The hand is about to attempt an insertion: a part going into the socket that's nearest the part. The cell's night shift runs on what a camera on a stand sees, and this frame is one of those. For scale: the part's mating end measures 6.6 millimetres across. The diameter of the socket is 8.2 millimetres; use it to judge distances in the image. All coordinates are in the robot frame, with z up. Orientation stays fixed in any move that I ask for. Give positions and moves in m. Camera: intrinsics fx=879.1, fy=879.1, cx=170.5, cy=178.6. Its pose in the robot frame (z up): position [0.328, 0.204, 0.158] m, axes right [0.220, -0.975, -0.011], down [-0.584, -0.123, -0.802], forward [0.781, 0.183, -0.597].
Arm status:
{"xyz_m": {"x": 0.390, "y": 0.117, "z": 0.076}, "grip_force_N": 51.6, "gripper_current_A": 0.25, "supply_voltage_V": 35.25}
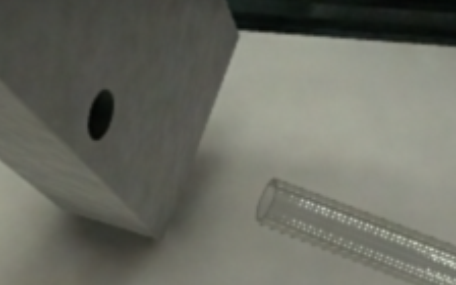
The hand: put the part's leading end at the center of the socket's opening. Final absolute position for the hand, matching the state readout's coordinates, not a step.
{"x": 0.405, "y": 0.145, "z": 0.077}
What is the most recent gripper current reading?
0.25 A
